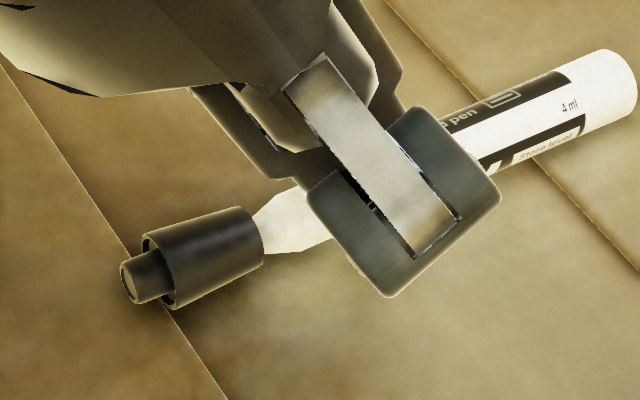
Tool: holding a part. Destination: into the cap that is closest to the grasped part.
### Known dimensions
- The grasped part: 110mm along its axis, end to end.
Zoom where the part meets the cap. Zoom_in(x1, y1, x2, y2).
zoom_in(200, 190, 320, 310)
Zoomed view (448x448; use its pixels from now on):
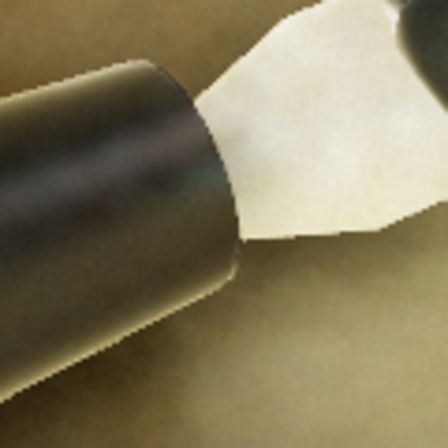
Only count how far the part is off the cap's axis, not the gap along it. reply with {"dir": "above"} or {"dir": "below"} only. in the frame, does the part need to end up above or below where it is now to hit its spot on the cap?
{"dir": "above"}
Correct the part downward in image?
No
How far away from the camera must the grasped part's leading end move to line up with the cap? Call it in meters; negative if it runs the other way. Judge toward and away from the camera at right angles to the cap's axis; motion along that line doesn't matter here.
-0.0016
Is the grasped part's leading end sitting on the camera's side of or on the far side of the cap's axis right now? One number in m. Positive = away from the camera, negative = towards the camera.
0.0016
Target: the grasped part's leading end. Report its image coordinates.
(197, 181)
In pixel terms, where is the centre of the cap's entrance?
(176, 173)
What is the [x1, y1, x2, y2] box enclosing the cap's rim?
[120, 64, 234, 282]
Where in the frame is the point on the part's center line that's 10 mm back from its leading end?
(334, 122)
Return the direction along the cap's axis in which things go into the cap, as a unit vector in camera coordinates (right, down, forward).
[-0.85, 0.34, -0.40]
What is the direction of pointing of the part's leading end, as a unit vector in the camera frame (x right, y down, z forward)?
[-0.84, 0.36, -0.41]
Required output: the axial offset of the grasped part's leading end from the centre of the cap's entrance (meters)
0.0017 m
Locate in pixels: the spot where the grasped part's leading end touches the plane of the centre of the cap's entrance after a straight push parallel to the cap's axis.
(173, 191)
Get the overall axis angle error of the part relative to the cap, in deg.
1.5°
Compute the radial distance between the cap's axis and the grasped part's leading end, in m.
0.0019 m
